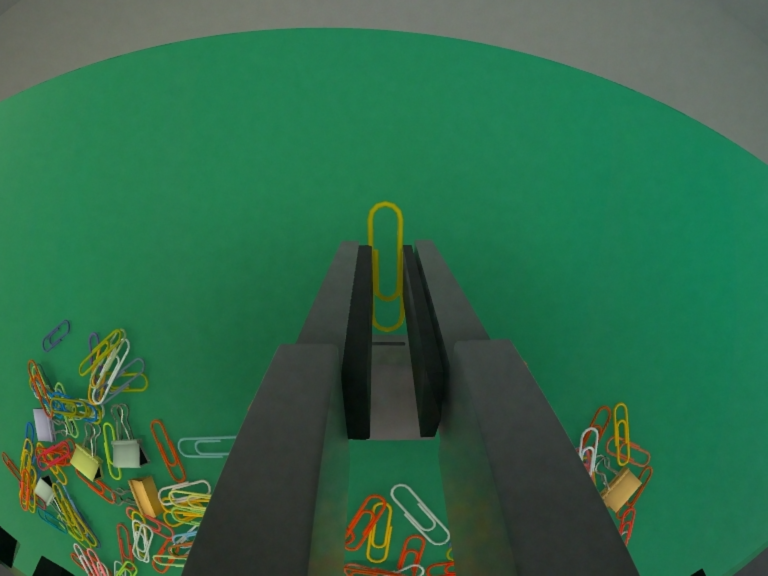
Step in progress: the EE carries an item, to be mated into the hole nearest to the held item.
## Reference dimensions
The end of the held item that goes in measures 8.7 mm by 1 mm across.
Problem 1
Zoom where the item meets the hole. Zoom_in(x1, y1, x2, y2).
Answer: zoom_in(260, 220, 440, 400)
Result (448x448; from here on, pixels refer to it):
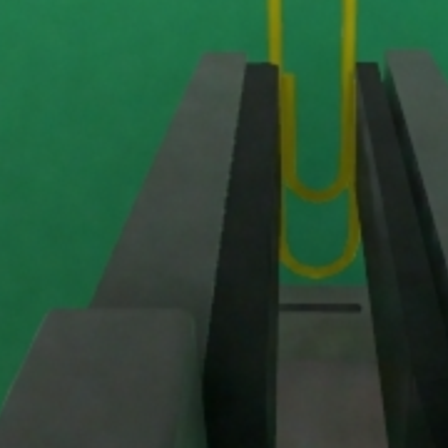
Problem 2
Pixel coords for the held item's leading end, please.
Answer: (316, 278)
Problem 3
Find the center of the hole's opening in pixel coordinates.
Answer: (318, 307)
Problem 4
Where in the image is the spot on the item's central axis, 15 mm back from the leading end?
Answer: (317, 141)
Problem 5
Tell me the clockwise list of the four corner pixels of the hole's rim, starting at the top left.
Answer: (275, 303), (362, 303), (363, 312), (275, 312)
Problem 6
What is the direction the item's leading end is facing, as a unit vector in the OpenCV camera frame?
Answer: [0.00, 0.91, 0.41]
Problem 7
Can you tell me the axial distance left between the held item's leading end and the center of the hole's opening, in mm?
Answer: 5.3
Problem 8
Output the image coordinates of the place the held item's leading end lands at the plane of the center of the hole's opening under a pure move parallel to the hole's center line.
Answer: (315, 322)
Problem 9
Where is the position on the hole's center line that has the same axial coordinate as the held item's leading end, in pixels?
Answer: (319, 264)
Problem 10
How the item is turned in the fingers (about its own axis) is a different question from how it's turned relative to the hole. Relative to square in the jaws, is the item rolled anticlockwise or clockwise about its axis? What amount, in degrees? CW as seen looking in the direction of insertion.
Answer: 2° clockwise
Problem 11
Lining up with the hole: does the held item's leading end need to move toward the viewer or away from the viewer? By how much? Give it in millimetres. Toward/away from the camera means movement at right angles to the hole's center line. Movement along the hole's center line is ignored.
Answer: 2.8 mm away
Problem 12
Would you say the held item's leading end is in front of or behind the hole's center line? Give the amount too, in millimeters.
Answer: 2.8 mm in front
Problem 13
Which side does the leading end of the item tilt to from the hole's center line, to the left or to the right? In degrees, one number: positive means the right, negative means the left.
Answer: 1
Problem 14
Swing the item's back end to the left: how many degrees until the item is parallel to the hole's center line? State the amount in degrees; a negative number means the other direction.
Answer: -1
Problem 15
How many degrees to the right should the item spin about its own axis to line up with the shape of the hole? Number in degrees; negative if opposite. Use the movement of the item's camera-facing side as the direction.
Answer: 1
